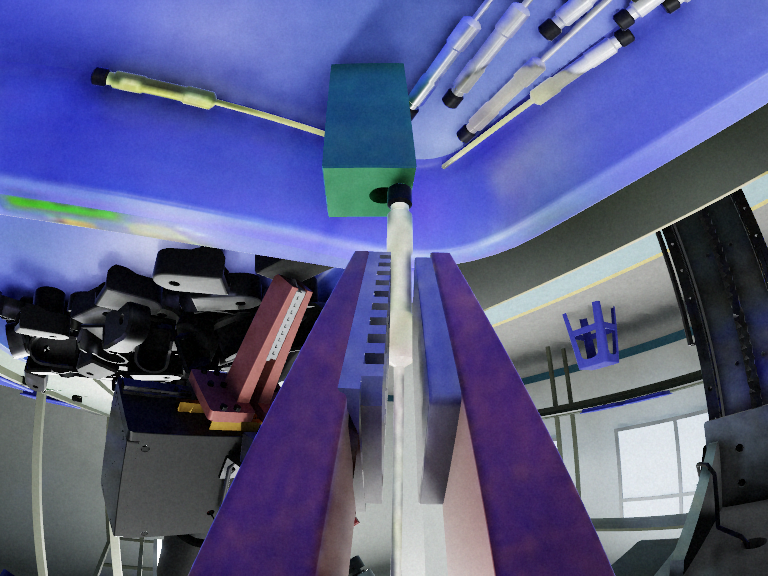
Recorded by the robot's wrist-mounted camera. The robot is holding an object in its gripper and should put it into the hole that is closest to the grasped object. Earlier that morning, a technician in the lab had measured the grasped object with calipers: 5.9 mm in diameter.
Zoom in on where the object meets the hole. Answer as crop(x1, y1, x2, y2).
crop(360, 130, 520, 290)
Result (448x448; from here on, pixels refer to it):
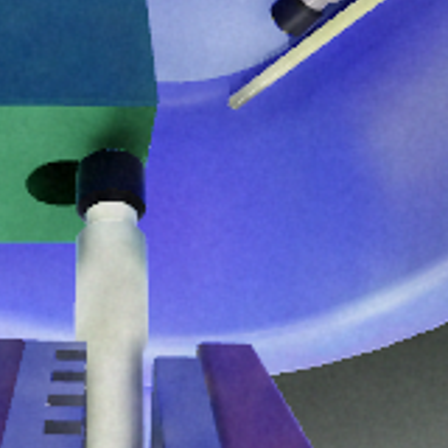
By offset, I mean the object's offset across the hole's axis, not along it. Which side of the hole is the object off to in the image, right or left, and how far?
Right, 4.2 mm
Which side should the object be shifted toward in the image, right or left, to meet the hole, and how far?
Left, 4.2 mm
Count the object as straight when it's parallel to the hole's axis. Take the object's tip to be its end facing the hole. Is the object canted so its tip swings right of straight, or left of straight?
Right
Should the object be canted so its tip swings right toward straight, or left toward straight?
Left
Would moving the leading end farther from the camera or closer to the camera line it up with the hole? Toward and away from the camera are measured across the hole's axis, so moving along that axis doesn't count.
Farther
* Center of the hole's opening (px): (64,183)
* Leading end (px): (111,164)
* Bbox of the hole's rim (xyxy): [26, 159, 104, 206]
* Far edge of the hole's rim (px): (66,206)
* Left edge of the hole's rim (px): (25,186)
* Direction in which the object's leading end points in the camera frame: [0.02, -0.91, 0.40]
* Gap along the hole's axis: 1.2 mm
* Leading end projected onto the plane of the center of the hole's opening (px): (110,153)
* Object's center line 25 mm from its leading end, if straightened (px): (129,428)
